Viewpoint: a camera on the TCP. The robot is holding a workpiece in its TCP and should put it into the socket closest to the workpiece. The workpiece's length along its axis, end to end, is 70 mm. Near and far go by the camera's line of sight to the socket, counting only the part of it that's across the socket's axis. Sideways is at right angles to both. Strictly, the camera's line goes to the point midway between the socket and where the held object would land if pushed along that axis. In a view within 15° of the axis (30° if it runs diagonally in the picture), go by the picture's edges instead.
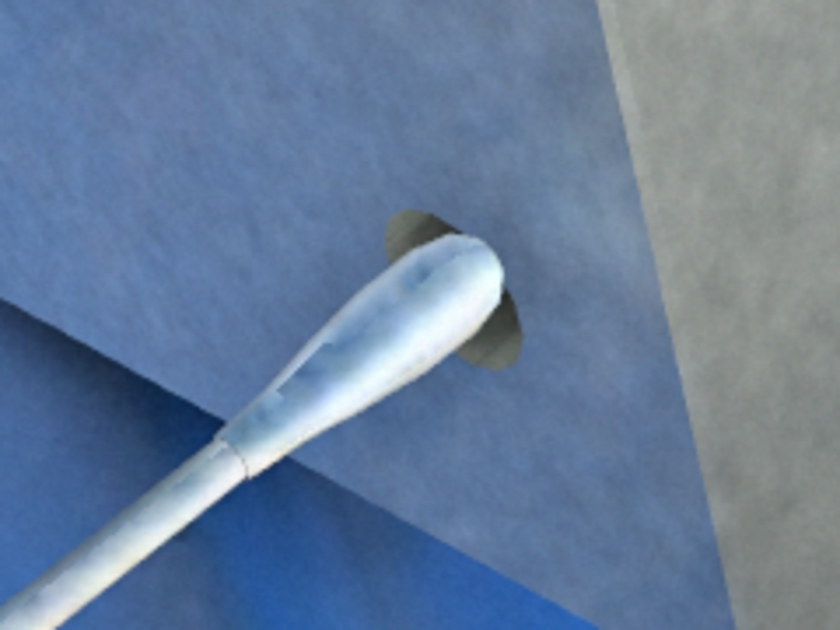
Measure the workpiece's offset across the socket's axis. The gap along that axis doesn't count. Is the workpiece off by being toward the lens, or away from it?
Toward the lens, 8.9 mm.
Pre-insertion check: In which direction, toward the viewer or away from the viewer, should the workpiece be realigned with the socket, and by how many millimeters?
Away from the viewer, 8.9 mm
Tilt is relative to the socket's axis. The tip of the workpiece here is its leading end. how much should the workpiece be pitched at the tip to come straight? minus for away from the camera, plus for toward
-4.1°
